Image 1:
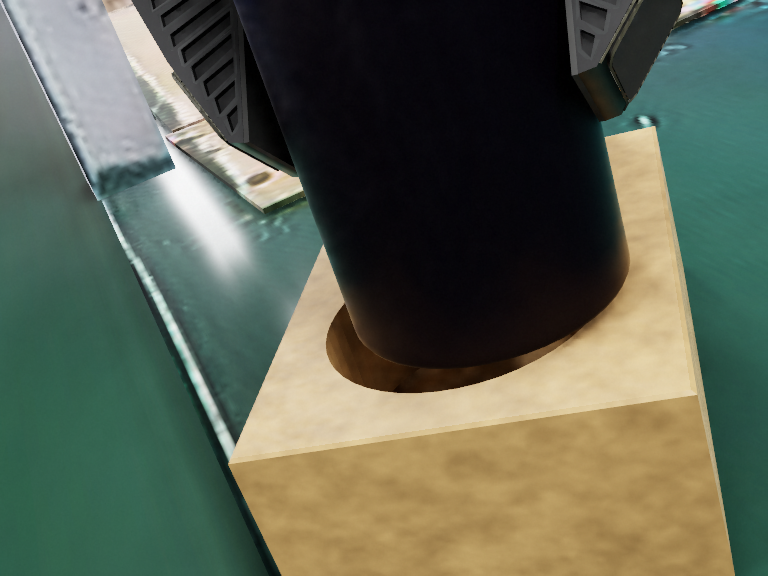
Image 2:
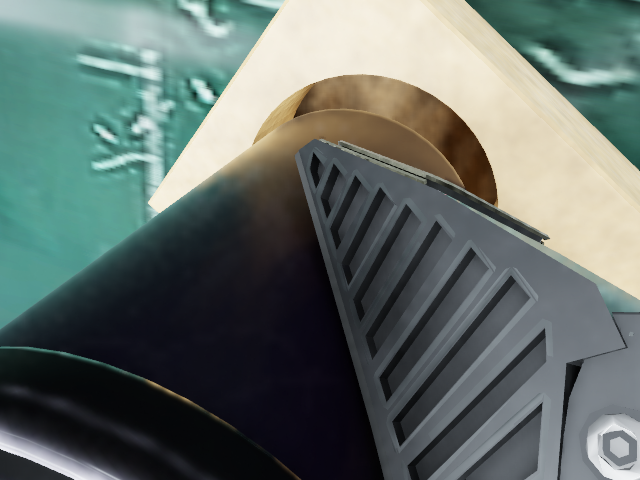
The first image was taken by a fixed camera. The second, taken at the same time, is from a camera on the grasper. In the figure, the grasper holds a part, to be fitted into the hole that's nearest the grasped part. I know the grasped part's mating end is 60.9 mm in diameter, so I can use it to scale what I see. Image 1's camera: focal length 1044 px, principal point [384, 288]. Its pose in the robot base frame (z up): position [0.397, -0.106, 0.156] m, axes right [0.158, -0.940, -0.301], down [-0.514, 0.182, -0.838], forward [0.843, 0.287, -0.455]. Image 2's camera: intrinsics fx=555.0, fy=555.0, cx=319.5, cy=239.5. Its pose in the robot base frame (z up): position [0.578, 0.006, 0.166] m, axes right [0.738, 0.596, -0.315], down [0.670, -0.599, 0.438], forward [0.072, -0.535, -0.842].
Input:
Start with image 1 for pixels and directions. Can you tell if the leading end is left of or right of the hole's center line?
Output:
Right
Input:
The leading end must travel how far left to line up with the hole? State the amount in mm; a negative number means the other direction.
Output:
6.5
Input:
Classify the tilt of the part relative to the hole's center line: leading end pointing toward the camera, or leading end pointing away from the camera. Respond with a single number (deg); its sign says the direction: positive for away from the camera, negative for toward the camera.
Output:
0
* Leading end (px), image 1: [489, 286]
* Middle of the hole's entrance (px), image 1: [462, 303]
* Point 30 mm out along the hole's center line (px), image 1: [423, 182]
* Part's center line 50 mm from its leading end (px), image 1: [425, 70]
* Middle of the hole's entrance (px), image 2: [362, 206]
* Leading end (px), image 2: [349, 230]
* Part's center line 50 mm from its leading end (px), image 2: [270, 355]
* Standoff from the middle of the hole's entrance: 2.1 mm
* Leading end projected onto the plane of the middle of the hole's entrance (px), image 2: [351, 226]
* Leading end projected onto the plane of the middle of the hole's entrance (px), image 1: [491, 294]
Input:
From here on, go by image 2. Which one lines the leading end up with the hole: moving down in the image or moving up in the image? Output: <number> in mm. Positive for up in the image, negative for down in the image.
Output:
5.9
